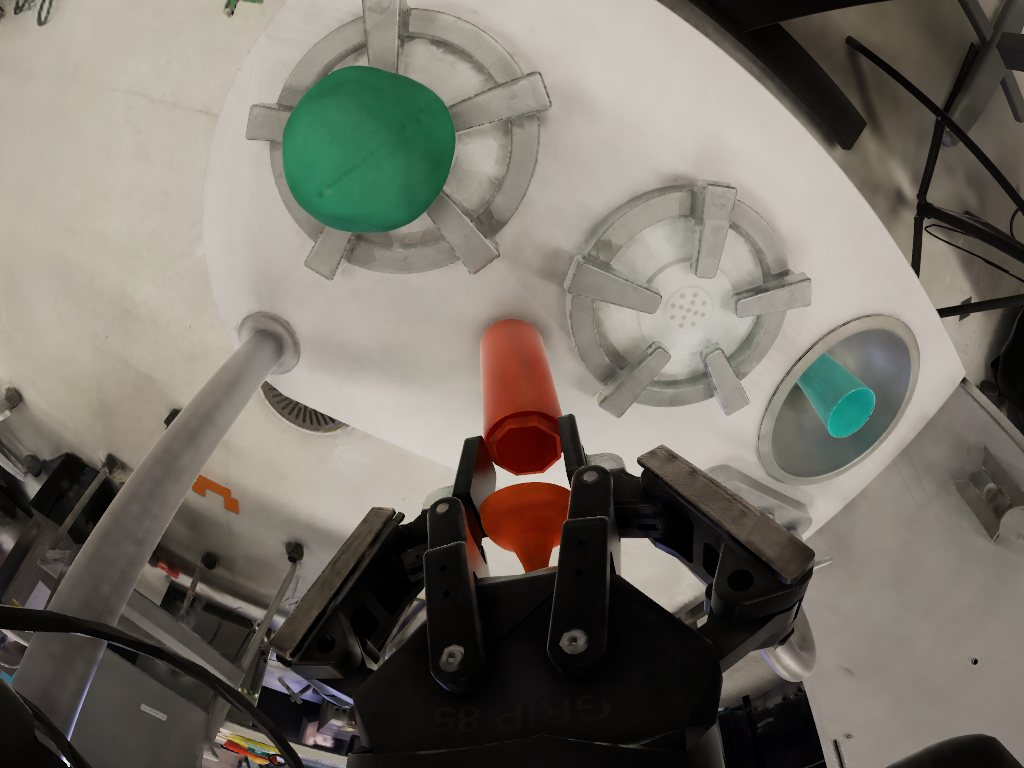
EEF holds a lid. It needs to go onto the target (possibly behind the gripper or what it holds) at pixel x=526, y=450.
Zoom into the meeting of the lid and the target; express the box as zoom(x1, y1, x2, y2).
zoom(430, 400, 680, 650)
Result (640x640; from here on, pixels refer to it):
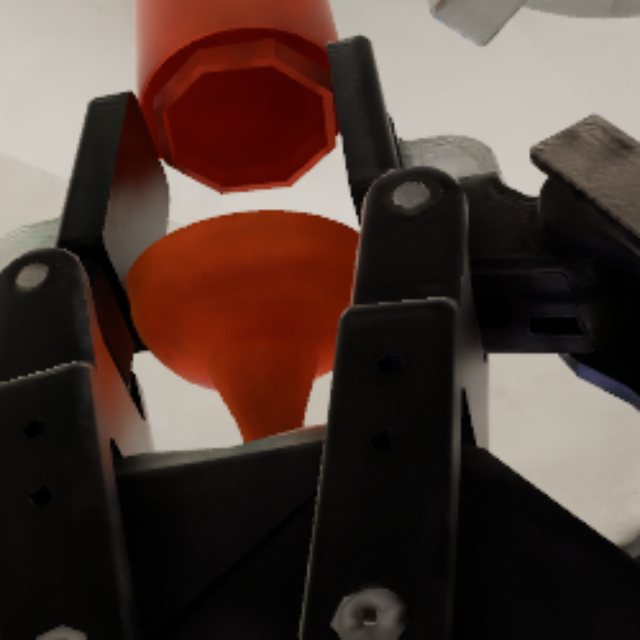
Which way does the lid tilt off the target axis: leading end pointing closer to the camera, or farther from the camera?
closer
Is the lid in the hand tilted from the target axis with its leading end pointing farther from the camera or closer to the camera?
closer
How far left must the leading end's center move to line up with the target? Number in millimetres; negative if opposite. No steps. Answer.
0.2
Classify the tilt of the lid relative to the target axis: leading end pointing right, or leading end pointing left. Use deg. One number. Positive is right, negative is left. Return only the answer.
-1.5
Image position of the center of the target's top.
(246, 129)
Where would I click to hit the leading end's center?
(254, 284)
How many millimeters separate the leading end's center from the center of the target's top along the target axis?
30.6 mm
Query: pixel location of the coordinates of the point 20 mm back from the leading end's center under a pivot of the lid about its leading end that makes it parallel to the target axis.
(259, 405)
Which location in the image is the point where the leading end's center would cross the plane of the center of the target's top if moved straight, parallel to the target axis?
(247, 133)
